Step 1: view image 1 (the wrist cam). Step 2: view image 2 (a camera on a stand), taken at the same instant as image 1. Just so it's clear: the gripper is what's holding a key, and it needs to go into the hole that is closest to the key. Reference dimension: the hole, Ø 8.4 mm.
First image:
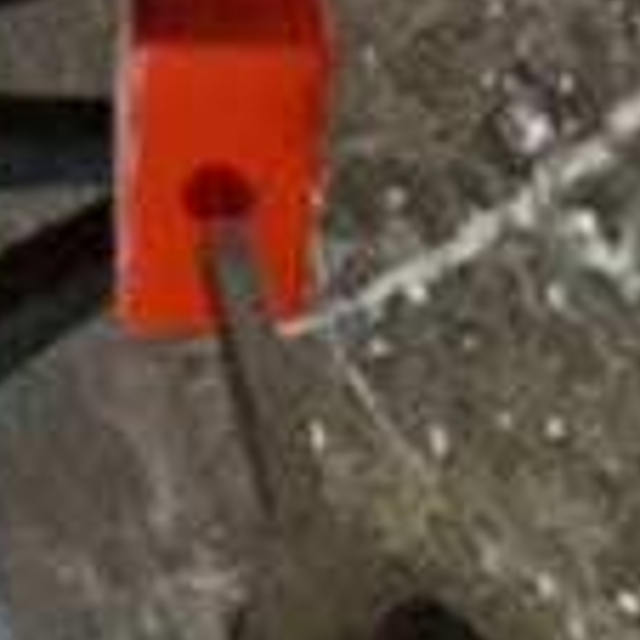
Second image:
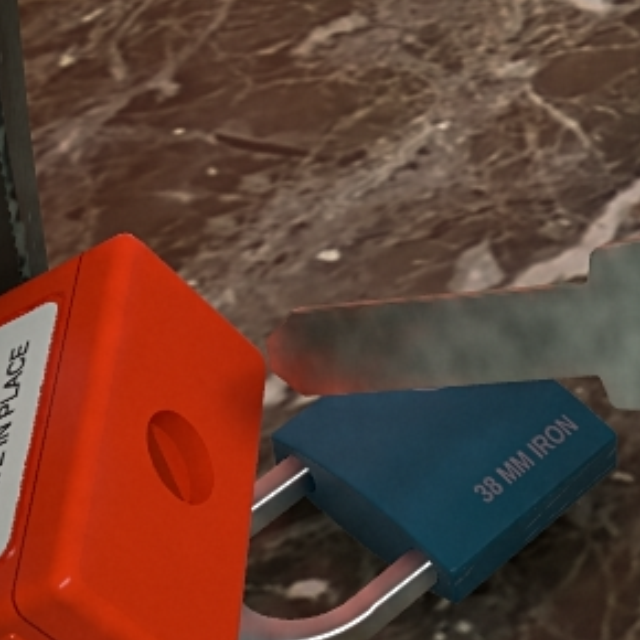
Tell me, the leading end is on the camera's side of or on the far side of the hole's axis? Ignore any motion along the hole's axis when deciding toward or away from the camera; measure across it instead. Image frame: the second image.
Far side

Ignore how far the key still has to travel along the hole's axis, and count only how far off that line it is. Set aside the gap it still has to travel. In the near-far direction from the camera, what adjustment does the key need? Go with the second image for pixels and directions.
Move it nearer the camera.
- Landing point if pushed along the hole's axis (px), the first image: [212, 153]
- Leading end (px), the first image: [218, 222]
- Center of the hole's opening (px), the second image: [180, 457]
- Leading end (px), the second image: [273, 354]
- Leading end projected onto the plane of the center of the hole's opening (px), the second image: [178, 400]

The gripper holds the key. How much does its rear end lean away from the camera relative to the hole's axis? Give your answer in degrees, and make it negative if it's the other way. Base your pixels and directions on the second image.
-4

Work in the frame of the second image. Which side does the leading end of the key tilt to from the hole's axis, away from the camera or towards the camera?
Away
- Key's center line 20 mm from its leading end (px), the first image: [271, 420]
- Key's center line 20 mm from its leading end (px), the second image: [494, 335]
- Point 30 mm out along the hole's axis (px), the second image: [487, 311]
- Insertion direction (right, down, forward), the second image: [-0.87, 0.40, 0.30]
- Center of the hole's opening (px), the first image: [220, 194]

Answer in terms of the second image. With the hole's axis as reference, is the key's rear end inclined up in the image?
No

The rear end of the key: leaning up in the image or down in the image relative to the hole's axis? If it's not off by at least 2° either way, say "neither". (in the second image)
Down

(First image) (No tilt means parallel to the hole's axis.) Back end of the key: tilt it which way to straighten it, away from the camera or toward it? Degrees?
Toward the camera, 16°

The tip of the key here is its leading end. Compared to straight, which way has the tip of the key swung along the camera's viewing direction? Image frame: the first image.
Toward the camera

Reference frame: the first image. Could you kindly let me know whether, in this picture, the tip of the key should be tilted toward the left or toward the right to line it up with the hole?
The tip should be tilted toward the right.

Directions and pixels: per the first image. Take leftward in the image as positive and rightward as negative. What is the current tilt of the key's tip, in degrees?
10°
